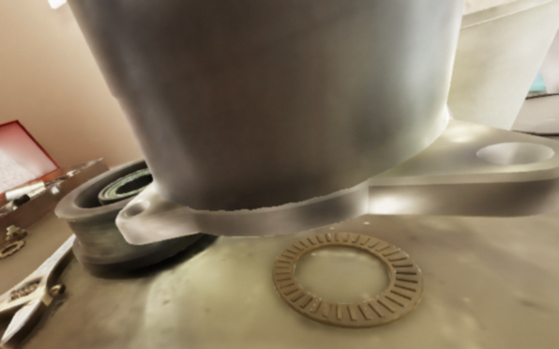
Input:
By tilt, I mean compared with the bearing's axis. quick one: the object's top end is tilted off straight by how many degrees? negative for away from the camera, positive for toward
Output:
+4°

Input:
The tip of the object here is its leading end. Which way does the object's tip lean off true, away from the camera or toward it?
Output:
Away

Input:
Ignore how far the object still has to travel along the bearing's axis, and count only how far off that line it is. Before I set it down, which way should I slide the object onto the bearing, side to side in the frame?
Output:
Right

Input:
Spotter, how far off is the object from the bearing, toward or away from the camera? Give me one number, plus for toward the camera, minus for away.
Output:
-15.0 mm

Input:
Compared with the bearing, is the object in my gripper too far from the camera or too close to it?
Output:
It's too far from the camera.

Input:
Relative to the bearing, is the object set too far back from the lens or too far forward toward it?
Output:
Too far back from the lens, 15.0 mm.
